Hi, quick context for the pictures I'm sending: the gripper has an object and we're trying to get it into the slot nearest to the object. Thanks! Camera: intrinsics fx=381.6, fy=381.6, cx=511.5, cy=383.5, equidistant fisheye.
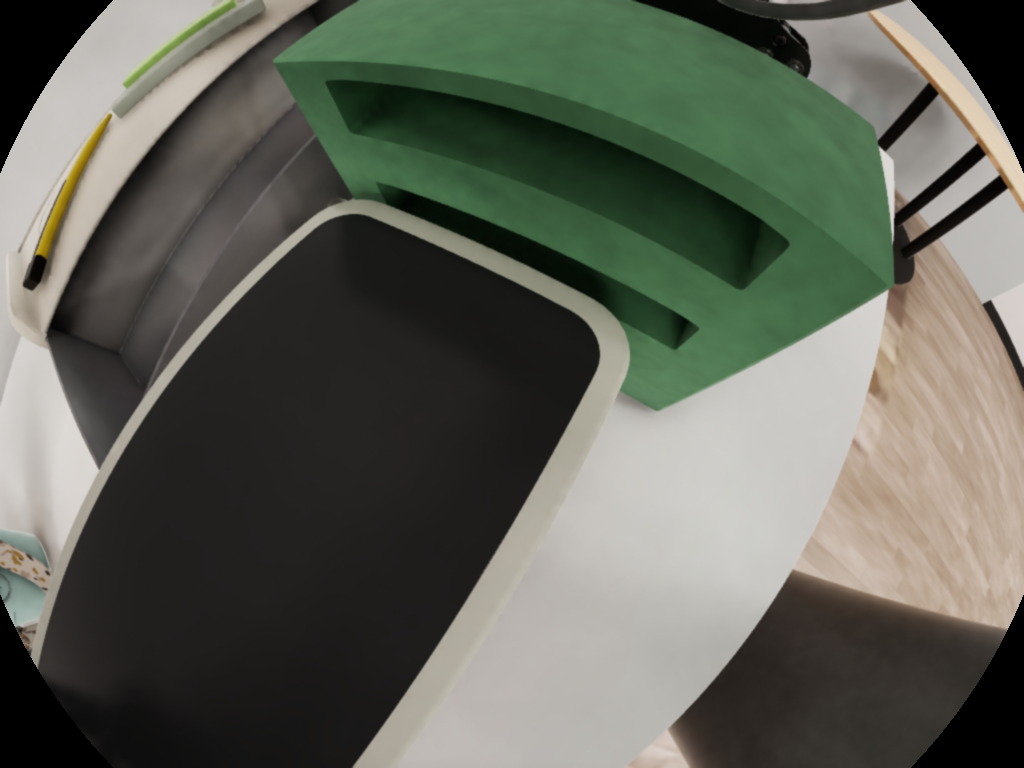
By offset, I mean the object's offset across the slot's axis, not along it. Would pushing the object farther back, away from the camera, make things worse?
Yes

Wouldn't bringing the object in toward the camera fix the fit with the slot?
Yes

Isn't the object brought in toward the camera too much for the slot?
No

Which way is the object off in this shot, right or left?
It's off to the left.

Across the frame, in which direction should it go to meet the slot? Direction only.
right

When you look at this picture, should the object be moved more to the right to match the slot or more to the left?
right

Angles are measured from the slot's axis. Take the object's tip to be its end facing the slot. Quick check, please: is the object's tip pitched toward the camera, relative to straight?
No

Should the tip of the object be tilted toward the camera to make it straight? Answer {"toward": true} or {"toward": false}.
{"toward": true}

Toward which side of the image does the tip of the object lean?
Right
